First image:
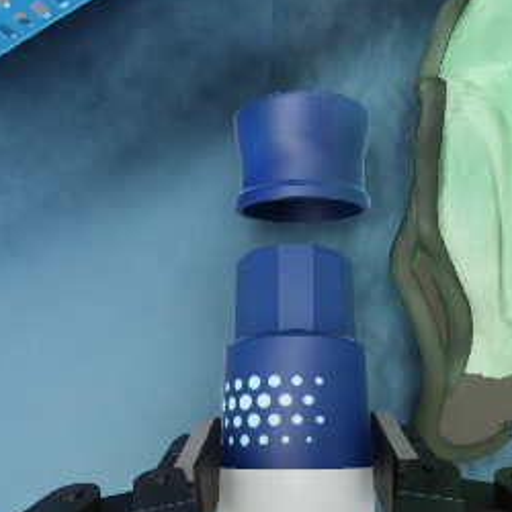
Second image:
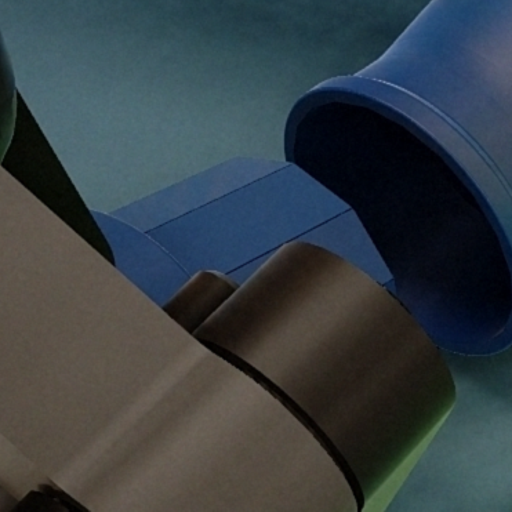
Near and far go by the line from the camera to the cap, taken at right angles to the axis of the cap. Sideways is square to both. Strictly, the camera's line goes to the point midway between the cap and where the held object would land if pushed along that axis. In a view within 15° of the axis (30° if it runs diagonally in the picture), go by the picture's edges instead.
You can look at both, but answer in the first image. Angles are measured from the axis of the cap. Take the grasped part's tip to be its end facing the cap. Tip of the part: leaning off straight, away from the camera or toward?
Away
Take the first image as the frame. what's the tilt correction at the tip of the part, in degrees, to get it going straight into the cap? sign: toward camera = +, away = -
+18°
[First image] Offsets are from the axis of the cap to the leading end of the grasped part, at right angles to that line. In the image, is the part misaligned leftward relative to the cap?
Yes
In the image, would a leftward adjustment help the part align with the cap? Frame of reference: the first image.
No
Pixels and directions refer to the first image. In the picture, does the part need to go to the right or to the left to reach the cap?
It needs to go to the right.
